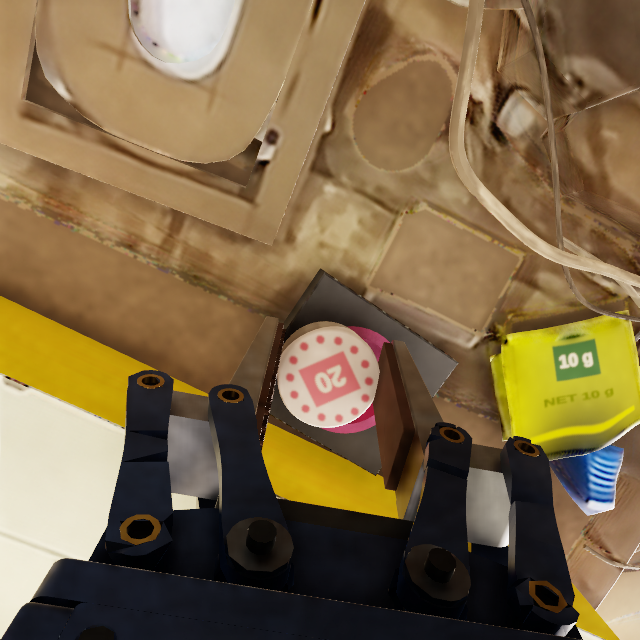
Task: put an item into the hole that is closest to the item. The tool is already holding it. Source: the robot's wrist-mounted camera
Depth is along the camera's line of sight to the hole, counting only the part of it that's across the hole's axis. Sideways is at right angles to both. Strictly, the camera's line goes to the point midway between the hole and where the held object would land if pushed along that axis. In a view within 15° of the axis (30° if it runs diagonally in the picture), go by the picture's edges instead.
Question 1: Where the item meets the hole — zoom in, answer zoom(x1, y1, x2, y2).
zoom(180, 210, 450, 480)
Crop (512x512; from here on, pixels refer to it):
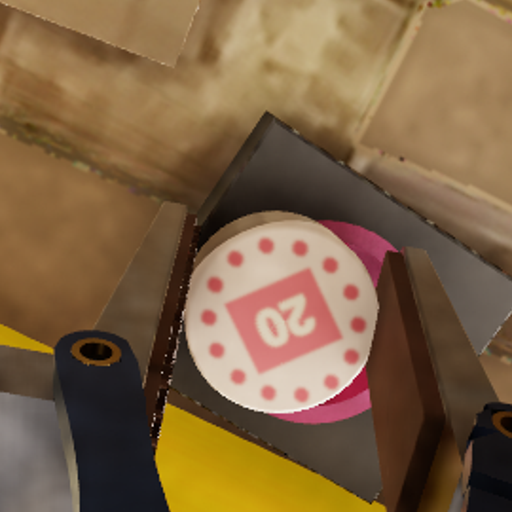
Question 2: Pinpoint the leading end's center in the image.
(273, 299)
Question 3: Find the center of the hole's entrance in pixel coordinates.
(319, 324)
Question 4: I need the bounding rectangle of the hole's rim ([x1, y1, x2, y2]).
[232, 240, 405, 405]
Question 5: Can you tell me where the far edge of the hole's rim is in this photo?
(353, 397)
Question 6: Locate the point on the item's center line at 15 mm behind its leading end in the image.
(283, 320)
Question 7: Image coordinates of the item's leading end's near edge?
(235, 219)
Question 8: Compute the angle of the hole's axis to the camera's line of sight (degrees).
22 degrees
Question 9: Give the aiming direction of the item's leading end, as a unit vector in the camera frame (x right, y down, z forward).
[-0.11, -0.16, 0.98]
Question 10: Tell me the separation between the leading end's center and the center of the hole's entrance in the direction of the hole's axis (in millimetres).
9.1 mm
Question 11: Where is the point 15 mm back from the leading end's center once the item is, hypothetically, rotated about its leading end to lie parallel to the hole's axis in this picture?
(283, 325)
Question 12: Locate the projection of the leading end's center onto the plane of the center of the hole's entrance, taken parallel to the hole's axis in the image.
(267, 285)
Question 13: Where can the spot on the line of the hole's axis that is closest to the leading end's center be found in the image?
(327, 340)
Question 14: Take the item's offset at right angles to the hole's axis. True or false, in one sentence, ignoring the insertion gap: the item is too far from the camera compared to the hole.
False, it is not too far from the camera.
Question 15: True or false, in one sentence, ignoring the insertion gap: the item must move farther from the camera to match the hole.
True, it must move farther from the camera.
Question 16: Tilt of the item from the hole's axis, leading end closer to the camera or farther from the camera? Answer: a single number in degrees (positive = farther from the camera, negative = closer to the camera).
3
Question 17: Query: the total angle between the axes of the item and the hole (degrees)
3 degrees
